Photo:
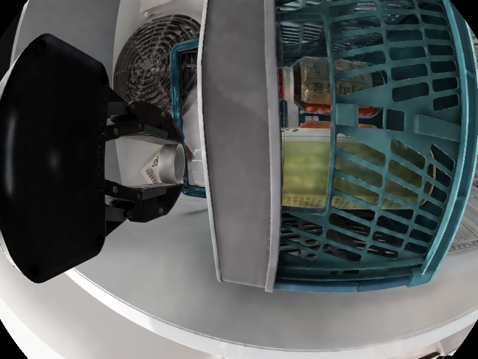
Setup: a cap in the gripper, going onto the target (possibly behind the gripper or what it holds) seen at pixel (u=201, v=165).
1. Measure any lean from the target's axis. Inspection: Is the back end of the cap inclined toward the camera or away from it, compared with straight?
The back end is inclined 16° toward the camera.
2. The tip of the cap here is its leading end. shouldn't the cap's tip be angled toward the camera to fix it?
yes
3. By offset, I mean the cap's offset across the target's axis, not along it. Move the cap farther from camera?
No
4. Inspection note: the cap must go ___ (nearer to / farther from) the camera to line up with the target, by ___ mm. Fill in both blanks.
Nearer to, 23 mm
